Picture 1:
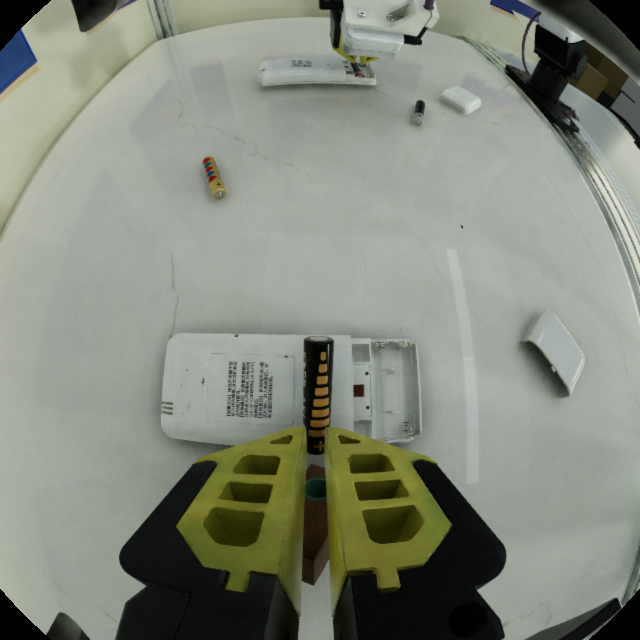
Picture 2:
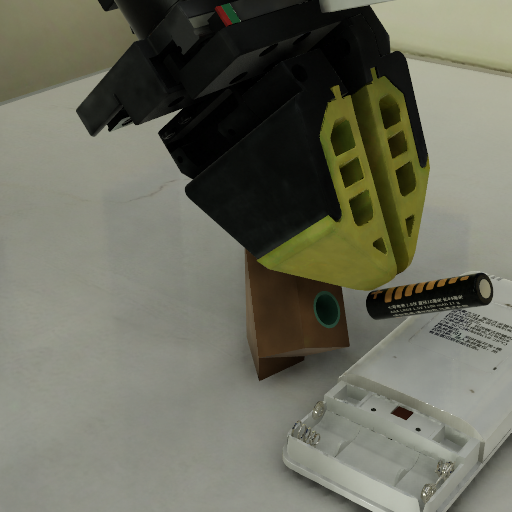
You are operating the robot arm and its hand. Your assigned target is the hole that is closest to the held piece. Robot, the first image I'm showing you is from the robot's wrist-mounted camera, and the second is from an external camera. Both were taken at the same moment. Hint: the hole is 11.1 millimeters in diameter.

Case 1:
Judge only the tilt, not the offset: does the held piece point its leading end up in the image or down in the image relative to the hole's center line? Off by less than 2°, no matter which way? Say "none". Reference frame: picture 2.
up
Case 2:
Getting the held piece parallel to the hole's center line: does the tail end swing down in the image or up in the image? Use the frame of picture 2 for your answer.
up
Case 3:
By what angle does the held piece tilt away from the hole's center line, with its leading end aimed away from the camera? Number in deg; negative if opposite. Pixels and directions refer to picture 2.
-0.2
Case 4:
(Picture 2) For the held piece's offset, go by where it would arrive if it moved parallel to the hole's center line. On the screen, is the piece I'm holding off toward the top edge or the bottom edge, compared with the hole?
bottom
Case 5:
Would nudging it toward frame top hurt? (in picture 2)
No
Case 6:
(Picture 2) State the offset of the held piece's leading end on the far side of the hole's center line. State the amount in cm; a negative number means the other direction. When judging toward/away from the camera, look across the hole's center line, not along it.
0.2
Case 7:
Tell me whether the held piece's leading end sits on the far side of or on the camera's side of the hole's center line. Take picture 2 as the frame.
far side
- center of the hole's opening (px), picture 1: [317, 488]
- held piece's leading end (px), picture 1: [315, 450]
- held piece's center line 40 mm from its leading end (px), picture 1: [318, 351]
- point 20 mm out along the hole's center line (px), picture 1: [318, 453]
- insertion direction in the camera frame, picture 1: [-0.01, 0.97, 0.24]
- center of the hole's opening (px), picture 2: [327, 309]
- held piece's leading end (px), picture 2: [372, 305]
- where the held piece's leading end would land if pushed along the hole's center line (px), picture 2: [331, 315]
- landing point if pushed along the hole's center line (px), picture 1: [315, 483]
